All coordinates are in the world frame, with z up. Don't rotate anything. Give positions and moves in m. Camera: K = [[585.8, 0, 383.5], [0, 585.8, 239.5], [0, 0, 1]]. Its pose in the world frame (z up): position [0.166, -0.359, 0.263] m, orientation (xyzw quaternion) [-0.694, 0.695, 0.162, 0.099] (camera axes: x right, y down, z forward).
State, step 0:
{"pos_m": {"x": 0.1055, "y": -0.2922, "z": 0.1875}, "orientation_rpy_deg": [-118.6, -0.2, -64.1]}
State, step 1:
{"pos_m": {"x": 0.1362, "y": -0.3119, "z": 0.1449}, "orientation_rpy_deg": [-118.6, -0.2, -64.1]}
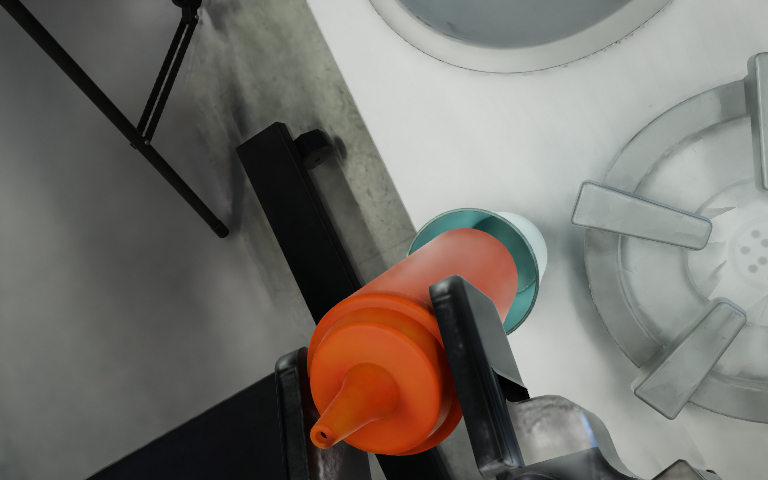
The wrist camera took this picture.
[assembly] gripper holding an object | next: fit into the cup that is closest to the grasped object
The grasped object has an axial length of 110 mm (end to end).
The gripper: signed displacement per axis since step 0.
{"x": 0.0307, "y": -0.0197, "z": -0.0426}

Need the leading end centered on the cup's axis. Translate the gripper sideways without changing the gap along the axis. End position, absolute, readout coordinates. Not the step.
{"x": 0.1359, "y": -0.3117, "z": 0.1449}

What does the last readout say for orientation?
[-118.6, -0.2, -64.1]
